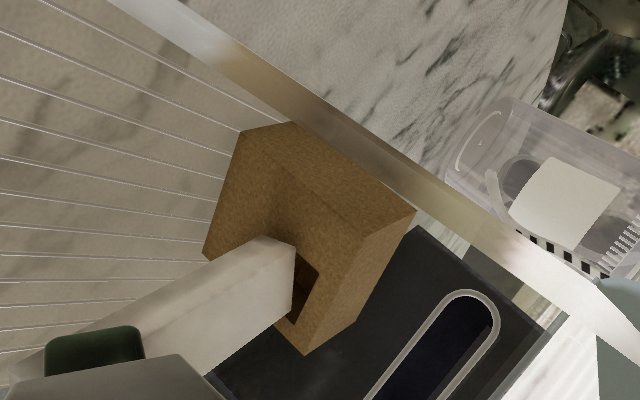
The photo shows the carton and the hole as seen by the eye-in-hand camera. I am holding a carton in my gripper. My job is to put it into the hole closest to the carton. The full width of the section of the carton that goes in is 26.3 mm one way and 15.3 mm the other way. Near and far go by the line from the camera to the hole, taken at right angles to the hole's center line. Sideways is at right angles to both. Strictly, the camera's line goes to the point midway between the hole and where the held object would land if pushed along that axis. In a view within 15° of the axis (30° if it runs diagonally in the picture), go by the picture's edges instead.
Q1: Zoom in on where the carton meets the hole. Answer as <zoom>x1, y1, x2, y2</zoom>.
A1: <zoom>60, 50, 410, 400</zoom>
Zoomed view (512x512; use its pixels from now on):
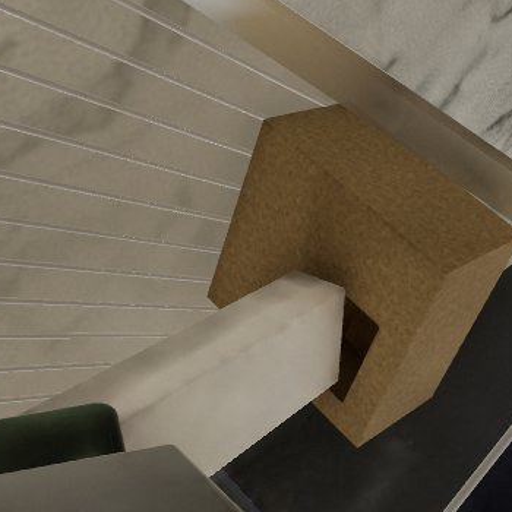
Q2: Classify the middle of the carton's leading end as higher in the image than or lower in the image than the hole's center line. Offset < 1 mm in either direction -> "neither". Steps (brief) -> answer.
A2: Leading end at (317, 325), hole at (337, 344)
Gap along the axis ≈ 1.6 mm
Pushed straight in, it lands at (321, 323)
Its miss has a component of 25.8 px up in the image
Scale that way ≈ 4.03 px/mm
Offset = 25.8 / 4.03 = 6.4 mm
Answer: Higher
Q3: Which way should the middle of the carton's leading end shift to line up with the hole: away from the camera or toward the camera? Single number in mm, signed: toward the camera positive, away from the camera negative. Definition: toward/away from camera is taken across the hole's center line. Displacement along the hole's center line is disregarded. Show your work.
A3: Leading end at (317, 325), hole at (337, 344)
Gap along the axis ≈ 1.6 mm
Pushed straight in, it lands at (321, 323)
Its miss has a component of 4.5 px away from the camera
Scale that way ≈ 2.69 px/mm
Offset = 4.5 / 2.69 = 1.7 mm
Answer: 1.7
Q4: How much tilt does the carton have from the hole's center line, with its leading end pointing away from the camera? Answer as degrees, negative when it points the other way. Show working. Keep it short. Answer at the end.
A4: Leading end at (317, 325)
50 mm back along its center line: (171, 417)
If it were straight, that would be at (151, 406)
The difference has a component of 12.3 px toward the camera
At about 2.59 px/mm, that's 12.3 / 2.59 = 4.7 mm
Its back end leans asin(4.7 / 50) = 5° that way, so its leading end points away from the camera
Answer: 5
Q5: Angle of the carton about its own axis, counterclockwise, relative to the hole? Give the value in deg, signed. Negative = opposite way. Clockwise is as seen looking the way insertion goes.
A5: 20
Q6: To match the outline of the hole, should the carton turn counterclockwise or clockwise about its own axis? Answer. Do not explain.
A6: Clockwise
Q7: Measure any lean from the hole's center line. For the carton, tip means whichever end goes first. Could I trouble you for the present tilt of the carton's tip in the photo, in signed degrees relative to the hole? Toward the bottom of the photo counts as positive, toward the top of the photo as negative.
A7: -4°
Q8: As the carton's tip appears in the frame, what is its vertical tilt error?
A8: Tip tilted up
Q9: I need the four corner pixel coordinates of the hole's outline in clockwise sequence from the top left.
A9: (331, 282), (380, 326), (342, 403), (298, 360)
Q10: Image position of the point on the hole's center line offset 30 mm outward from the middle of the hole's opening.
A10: (247, 391)
